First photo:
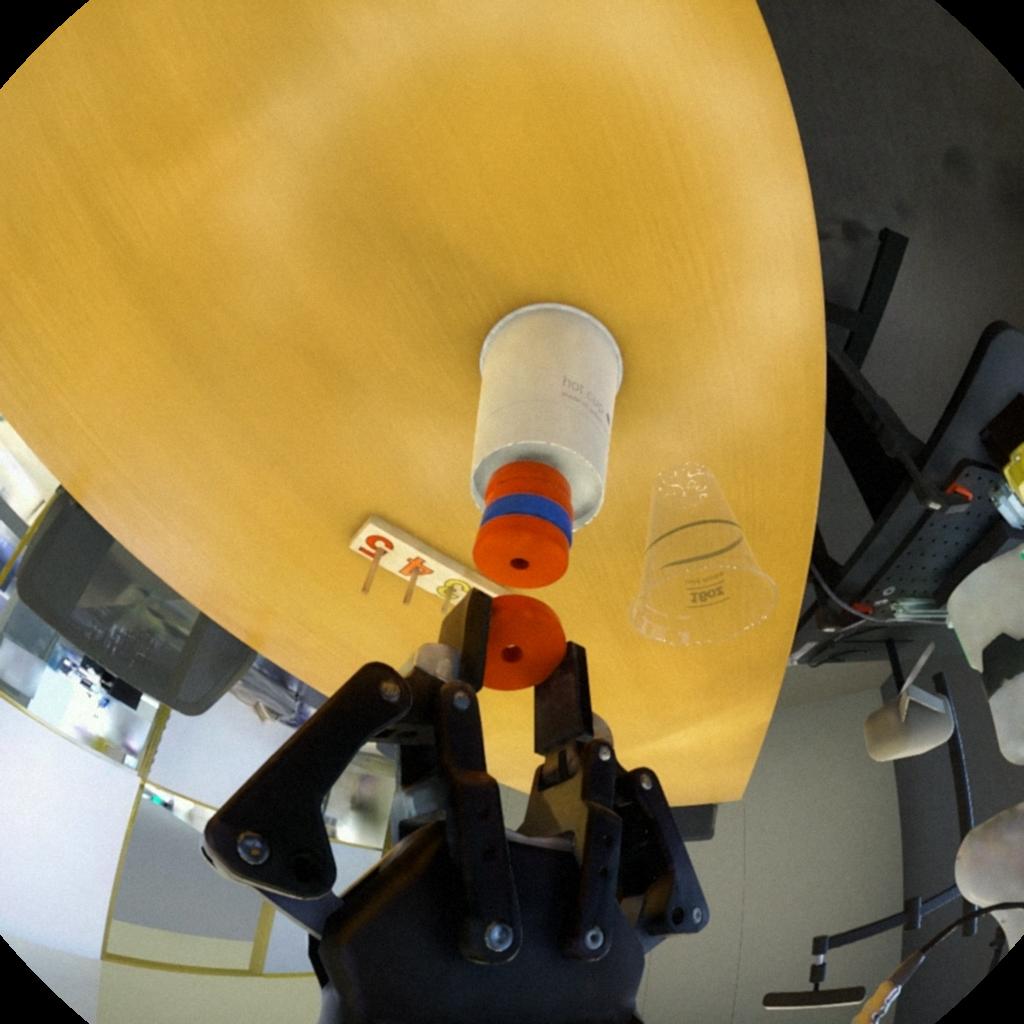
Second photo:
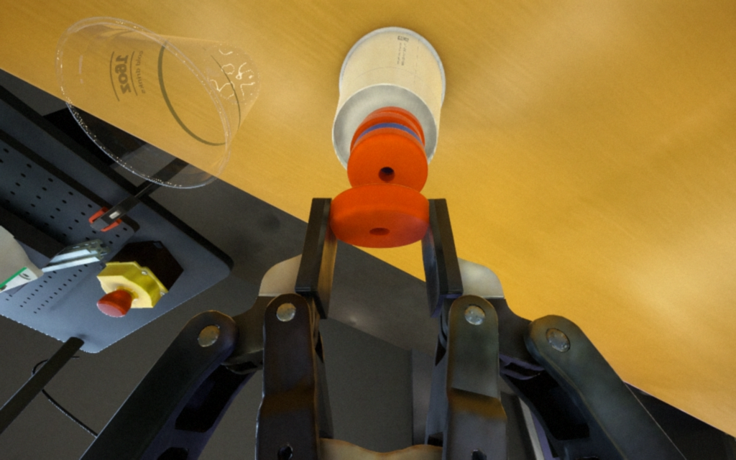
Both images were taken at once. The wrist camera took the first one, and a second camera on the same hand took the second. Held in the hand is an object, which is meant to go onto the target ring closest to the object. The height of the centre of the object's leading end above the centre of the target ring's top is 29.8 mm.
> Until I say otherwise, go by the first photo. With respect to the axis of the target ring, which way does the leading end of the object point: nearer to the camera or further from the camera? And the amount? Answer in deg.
26.0° further
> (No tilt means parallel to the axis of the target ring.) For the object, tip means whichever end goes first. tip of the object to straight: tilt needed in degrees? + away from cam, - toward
-26.0°
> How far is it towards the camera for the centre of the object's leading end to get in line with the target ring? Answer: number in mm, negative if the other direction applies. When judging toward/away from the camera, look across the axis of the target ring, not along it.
2.3
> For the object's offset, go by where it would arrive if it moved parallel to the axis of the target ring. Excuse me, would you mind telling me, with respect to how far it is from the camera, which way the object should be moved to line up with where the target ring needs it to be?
Nearer the camera
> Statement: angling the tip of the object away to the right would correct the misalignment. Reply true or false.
true
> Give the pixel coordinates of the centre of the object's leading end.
[509, 636]
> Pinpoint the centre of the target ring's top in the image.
[519, 564]
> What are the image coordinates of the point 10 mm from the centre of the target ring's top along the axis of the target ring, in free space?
[516, 586]
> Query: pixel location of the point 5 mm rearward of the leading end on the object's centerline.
[510, 645]
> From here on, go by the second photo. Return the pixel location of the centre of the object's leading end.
[379, 208]
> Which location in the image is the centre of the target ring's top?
[386, 174]
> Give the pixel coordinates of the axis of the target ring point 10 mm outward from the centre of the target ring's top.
[385, 185]
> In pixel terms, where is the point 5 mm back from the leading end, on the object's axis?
[379, 220]
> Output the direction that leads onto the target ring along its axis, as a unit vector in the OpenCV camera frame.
[0.10, -0.63, 0.77]
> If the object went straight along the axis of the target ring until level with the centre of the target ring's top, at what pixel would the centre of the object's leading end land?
[384, 170]
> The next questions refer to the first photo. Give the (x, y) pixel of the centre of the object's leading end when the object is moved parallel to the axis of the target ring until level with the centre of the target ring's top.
[519, 567]
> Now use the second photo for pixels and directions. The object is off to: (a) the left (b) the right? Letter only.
a
